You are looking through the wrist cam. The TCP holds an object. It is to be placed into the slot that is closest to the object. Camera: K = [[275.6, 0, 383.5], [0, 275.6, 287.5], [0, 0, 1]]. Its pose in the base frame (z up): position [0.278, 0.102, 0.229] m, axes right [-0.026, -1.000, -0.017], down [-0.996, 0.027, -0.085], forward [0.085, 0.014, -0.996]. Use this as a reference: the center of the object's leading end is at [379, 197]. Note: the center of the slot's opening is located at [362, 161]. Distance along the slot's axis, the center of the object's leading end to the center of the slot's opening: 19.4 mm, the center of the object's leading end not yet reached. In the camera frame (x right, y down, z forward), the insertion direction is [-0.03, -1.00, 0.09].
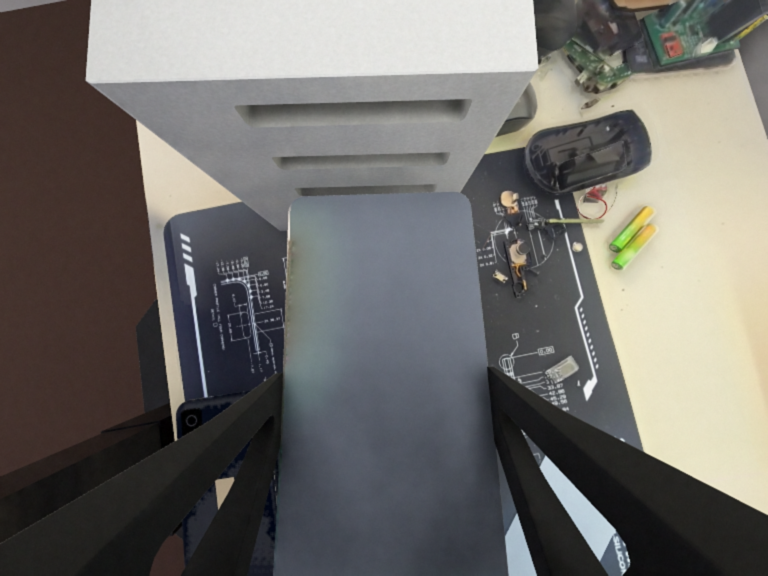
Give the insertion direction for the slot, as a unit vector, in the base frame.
[1.00, 0.00, 0.00]
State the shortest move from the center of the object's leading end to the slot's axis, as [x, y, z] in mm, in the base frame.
[0.0, 7.9, -4.0]
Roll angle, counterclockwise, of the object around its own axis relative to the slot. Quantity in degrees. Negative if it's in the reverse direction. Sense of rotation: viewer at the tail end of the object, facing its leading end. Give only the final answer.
0
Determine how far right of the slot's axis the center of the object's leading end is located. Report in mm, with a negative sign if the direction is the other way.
7.7
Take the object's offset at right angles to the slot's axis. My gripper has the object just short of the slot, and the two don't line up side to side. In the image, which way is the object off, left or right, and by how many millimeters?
Right, 7.7 mm
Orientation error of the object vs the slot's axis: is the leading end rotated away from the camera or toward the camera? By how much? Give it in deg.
Away, 7°
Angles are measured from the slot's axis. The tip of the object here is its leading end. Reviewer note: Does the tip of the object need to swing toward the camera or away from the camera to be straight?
The tip needs to swing 7° toward the camera.
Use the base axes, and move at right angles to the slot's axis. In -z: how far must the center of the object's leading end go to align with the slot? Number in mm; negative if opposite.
4.0
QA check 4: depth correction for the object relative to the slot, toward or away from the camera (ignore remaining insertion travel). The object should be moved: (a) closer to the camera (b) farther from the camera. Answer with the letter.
b
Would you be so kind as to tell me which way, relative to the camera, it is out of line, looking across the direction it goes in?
Toward the camera
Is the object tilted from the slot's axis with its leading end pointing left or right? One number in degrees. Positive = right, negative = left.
0
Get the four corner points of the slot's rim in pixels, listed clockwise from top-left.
[270, 157], [451, 152], [445, 165], [280, 169]
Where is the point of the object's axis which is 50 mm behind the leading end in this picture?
[383, 310]
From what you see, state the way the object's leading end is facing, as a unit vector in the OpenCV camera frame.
[-0.03, -0.98, 0.20]
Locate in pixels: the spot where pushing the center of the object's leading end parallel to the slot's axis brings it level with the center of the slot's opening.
[378, 155]
